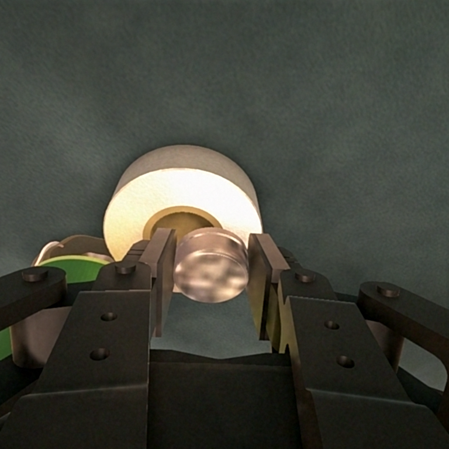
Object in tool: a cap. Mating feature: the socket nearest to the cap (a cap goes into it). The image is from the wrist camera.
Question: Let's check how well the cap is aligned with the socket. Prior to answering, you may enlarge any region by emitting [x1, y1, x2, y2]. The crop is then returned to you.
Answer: [60, 110, 290, 340]
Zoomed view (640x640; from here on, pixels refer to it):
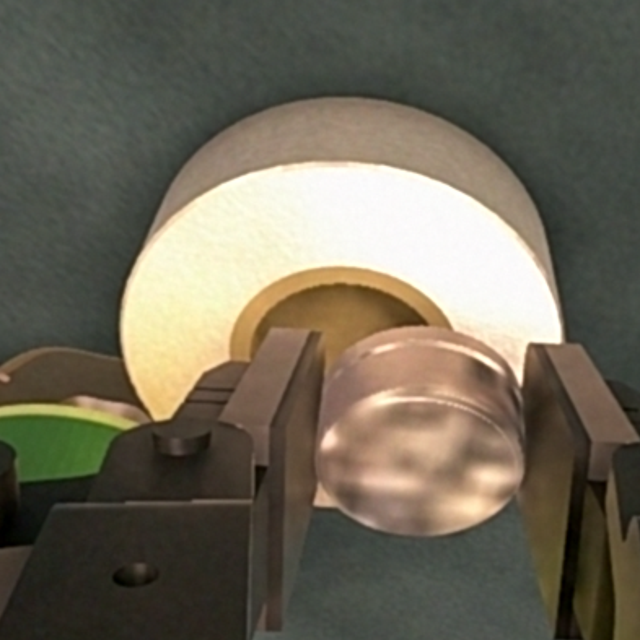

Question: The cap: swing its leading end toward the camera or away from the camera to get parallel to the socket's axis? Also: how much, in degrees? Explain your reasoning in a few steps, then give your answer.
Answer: Leading end at (421,405)
10 mm back along its center line: (420,457)
If it were straight, that would be at (421,457)
The difference has a component of 0.4 px away from the camera
At about 5.52 px/mm, that's 0.4 / 5.52 = 0.1 mm
Its tail end leans asin(0.1 / 10) = 1° that way, so its leading end points toward the camera
So: 1 degree away

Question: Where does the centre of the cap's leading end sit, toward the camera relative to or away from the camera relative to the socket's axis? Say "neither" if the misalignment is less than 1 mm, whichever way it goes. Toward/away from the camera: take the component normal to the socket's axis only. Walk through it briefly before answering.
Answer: Leading end at (421,405), socket at (345,361)
Gap along the axis ≈ 14.0 mm
Pushed straight in, it lands at (421,343)
Its miss has a component of 21.7 px toward the camera
Scale that way ≈ 5.17 px/mm
Offset = 21.7 / 5.17 = 4.2 mm
So: Toward
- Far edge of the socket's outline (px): (344,430)
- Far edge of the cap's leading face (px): (415,475)
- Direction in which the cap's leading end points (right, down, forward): [-0.02, -0.60, 0.80]
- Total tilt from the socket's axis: 1 degree
